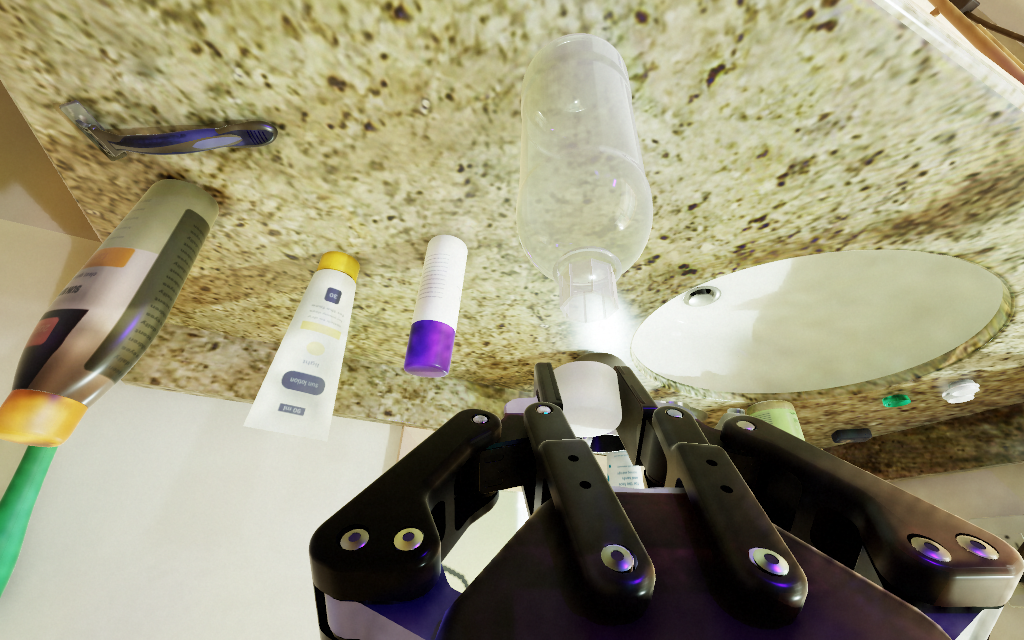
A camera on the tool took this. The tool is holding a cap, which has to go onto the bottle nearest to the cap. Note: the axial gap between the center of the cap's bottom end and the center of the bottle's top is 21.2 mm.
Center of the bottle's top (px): [589, 308]
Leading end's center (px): [582, 379]
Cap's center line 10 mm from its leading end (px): [584, 401]
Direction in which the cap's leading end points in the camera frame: [0.03, -0.78, 0.62]
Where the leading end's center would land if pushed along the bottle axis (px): [579, 333]
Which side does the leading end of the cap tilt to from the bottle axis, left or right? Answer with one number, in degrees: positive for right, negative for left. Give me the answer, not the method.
-1
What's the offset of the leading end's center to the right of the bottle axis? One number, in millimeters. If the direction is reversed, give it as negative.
-5
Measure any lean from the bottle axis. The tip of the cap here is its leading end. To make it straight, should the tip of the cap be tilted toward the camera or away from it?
The tip should be tilted 7° toward the camera.
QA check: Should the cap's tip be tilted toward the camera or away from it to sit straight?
The tip should be tilted 7° toward the camera.
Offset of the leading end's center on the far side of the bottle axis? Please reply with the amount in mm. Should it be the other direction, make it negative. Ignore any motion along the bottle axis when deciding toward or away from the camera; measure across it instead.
+19
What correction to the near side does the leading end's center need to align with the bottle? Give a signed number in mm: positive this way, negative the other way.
+19
